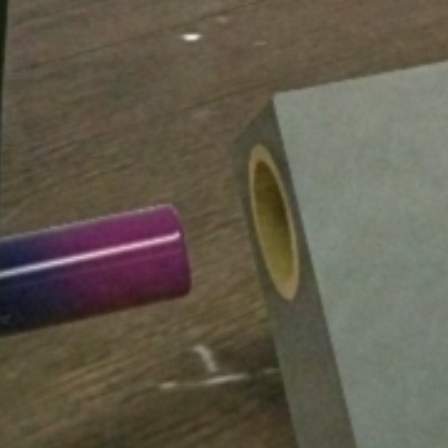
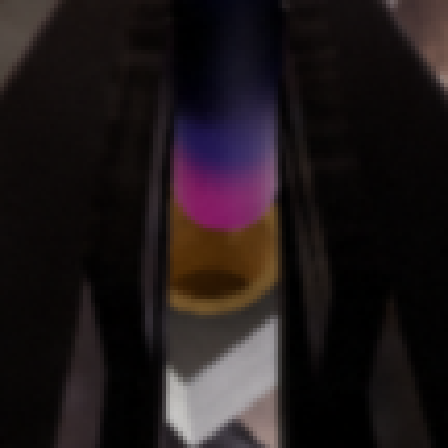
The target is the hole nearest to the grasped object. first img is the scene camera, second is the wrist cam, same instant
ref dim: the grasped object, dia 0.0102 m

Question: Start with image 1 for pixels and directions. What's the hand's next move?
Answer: Move the grasped object 2.6 mm toward the camera. Then push it straight in.
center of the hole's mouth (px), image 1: [272, 222]
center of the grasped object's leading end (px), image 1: [183, 249]
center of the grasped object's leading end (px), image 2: [224, 188]
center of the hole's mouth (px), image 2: [208, 241]
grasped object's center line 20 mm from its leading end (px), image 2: [229, 94]
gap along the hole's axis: 9.7 mm
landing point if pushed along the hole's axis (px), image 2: [224, 223]
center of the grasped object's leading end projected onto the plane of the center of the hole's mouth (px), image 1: [268, 230]
